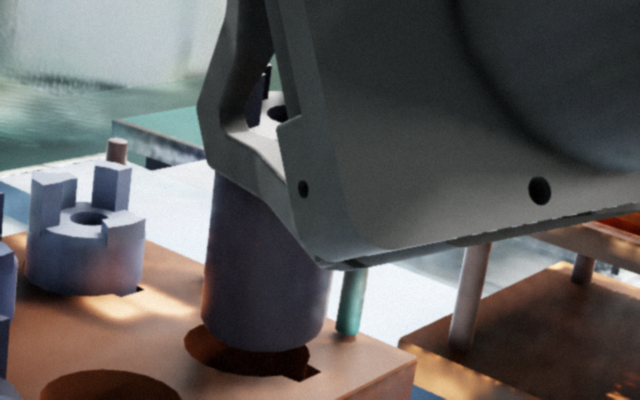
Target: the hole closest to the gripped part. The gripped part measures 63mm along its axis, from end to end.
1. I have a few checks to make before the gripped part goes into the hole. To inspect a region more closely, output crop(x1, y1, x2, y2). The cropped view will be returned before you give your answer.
crop(80, 90, 390, 400)
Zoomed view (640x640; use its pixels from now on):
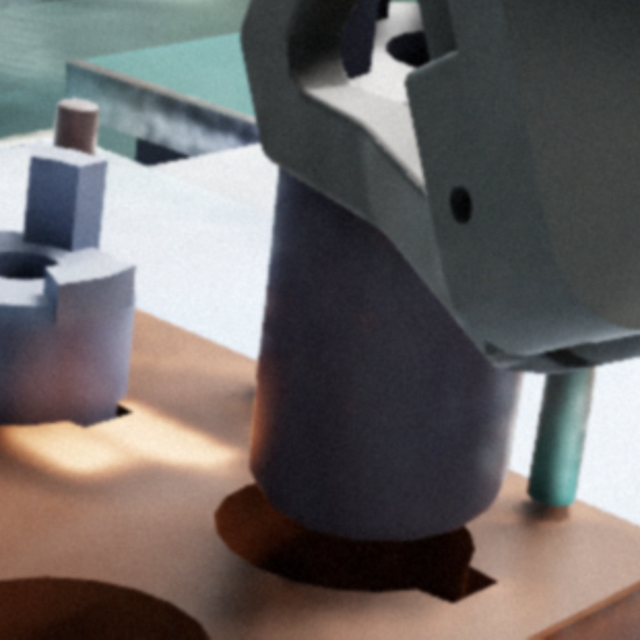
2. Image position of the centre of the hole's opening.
(361, 537)
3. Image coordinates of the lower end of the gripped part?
(374, 472)
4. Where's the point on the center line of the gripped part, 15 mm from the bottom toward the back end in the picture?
(389, 357)
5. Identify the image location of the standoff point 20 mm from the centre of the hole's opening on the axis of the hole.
(384, 371)
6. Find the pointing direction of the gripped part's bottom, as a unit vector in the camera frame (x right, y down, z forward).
[-0.13, 0.88, 0.45]
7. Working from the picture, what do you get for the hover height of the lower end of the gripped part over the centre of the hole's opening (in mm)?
6.7
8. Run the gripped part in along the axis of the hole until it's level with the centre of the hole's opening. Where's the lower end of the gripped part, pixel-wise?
(367, 527)
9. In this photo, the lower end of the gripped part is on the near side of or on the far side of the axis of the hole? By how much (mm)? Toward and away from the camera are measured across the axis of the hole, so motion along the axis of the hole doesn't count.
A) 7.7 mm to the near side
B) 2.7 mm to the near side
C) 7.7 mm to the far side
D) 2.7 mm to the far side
D
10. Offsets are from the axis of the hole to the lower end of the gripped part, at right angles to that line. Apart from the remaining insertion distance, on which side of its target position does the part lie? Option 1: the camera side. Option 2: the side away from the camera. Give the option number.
2
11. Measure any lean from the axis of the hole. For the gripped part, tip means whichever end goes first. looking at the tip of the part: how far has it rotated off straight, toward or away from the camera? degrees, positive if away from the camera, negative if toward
+9°
